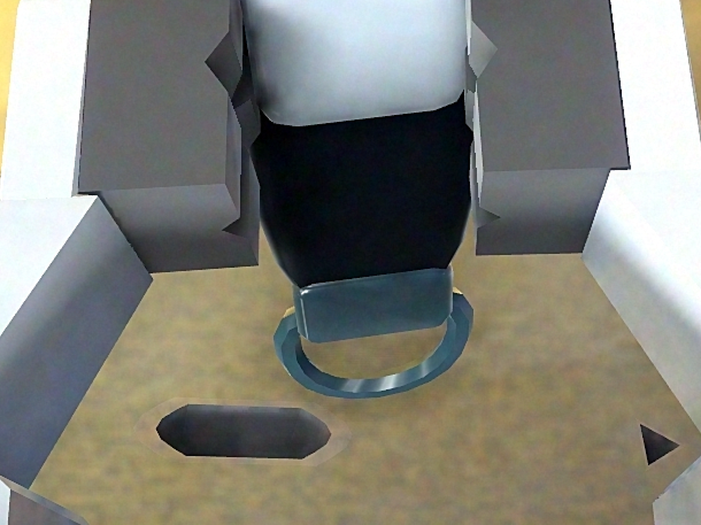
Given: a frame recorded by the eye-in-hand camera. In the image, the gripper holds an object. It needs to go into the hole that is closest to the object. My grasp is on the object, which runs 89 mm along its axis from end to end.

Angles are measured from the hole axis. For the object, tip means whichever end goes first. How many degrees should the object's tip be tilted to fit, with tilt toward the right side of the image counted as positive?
-12°
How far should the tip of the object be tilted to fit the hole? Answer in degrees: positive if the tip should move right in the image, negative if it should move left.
-12°
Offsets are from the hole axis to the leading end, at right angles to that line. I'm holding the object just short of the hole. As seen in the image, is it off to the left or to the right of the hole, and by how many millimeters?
To the right, 13.4 mm
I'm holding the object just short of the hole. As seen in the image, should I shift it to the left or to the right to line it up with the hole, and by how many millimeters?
To the left, 13.4 mm
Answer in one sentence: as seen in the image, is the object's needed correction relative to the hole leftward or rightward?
Its needed correction is leftward.
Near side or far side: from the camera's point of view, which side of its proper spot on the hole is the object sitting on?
Near side
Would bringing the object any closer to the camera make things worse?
Yes
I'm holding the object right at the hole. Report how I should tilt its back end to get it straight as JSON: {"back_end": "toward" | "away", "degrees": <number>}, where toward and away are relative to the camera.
{"back_end": "away", "degrees": 4}
